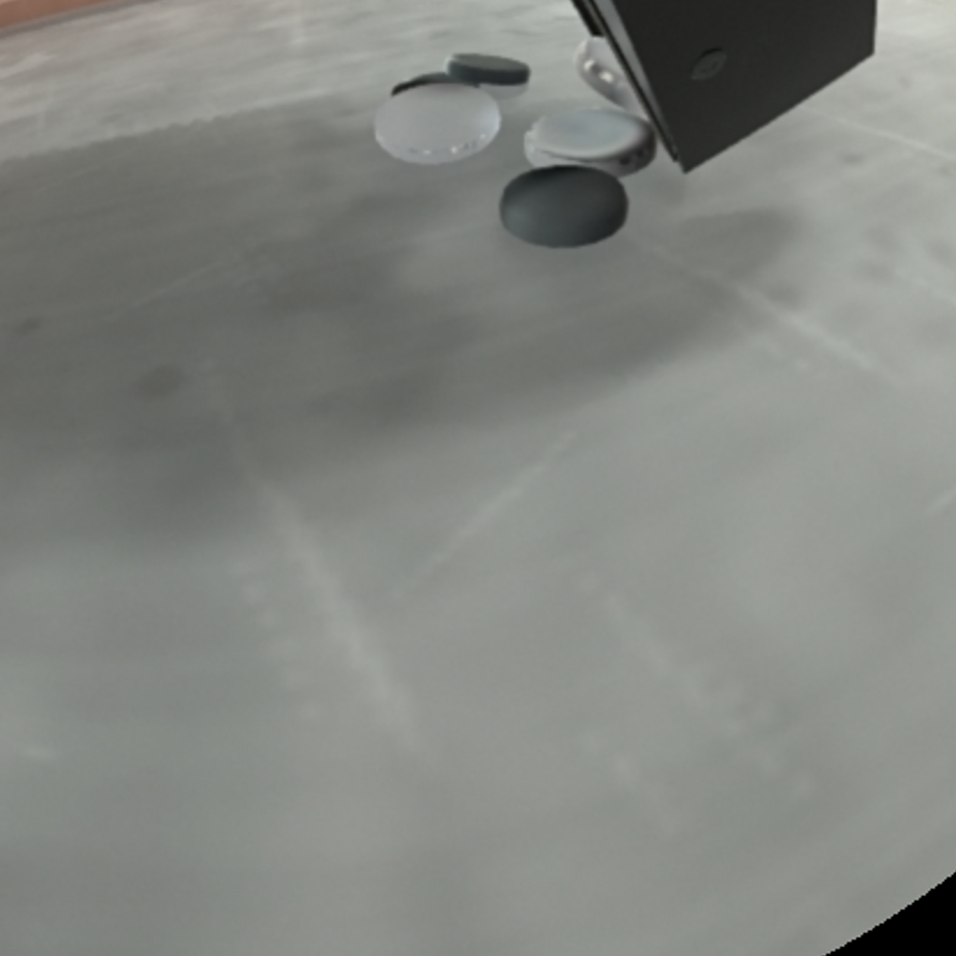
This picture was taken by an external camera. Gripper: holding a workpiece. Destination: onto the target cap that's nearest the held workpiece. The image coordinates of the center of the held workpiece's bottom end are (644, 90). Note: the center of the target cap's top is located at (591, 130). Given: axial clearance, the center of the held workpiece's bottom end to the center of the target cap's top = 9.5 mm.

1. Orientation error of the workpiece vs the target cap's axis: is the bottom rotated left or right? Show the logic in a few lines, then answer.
Bottom at (644, 90)
10 mm back along its center line: (676, 17)
If it were straight, that would be at (643, 11)
The difference has a component of 33.0 px right
At about 8.21 px/mm, that's 33.0 / 8.21 = 4.0 mm
Its top leans asin(4.0 / 10) = 24° that way, so its bottom points left
=> Left
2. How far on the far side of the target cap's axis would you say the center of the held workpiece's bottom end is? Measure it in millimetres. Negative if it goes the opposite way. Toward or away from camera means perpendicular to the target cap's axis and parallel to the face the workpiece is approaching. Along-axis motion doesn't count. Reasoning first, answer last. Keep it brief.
Bottom at (644, 90), target cap at (591, 130)
Gap along the axis ≈ 9.5 mm
Pushed straight on, it lands at (643, 158)
Its miss has a component of 28.2 px towards the camera
Scale that way ≈ 3.27 px/mm
Offset = 28.2 / 3.27 = 8.6 mm
=> -8.6
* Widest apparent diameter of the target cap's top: 134 px
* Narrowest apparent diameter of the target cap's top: 58 px
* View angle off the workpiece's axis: 73°
